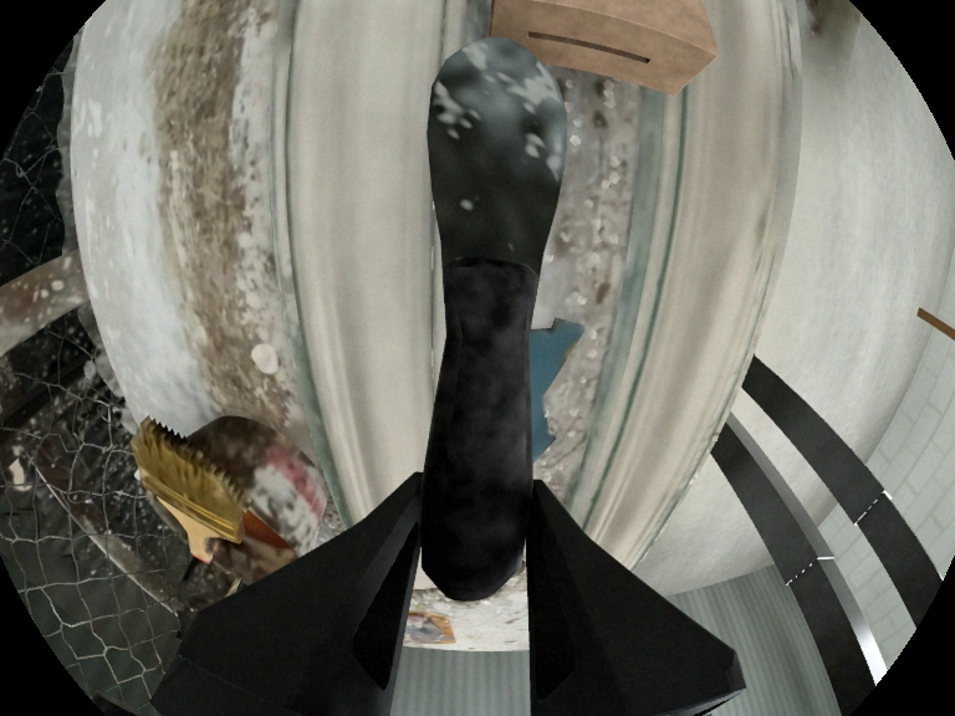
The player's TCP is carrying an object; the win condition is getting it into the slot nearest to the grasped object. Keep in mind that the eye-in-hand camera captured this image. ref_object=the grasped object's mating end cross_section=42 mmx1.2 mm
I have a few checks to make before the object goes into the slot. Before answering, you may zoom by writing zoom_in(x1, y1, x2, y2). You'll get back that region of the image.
zoom_in(150, 0, 740, 590)
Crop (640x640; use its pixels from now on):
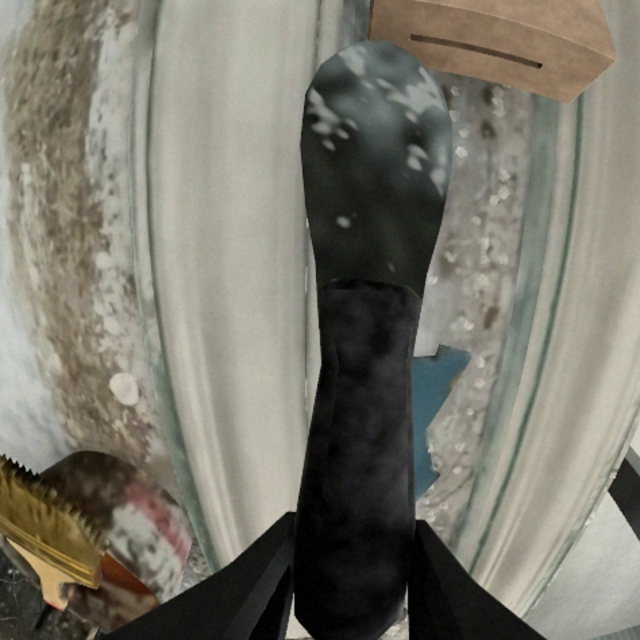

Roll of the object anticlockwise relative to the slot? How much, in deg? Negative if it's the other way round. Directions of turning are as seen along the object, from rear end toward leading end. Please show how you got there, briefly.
Across its leading end, its midline runs from [370, 38] to [399, 45]
Matched to the slot, that would run from [370, 40] to [400, 43]
So it's rolled about 11° clockwise
So: -11

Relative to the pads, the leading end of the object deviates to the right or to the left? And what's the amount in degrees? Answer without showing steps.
1° right

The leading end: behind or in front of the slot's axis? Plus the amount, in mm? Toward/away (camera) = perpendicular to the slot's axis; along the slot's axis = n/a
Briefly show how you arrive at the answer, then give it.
Leading end at [385, 41], slot at [478, 49]
Gap along the axis ≈ 3.4 mm
Pushed straight in, it lands at [385, 34]
Its miss has a component of 11.9 px toward the viewer
Scale that way ≈ 1.95 px/mm
Offset = 11.9 / 1.95 = 6.1 mm
So: 6.1 mm in front

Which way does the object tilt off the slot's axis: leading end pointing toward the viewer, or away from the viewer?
away

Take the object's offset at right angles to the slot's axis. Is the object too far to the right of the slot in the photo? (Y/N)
N

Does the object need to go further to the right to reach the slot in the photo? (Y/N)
Y

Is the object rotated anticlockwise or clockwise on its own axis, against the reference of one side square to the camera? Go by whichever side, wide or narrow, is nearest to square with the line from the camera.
clockwise

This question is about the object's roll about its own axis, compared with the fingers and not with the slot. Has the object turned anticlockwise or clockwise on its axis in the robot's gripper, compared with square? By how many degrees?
15° clockwise
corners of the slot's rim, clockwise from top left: [410, 34], [543, 64], [539, 69], [409, 40]
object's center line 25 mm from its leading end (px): [382, 98]
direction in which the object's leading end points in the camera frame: [0.07, -0.99, -0.09]
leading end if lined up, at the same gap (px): [479, 56]
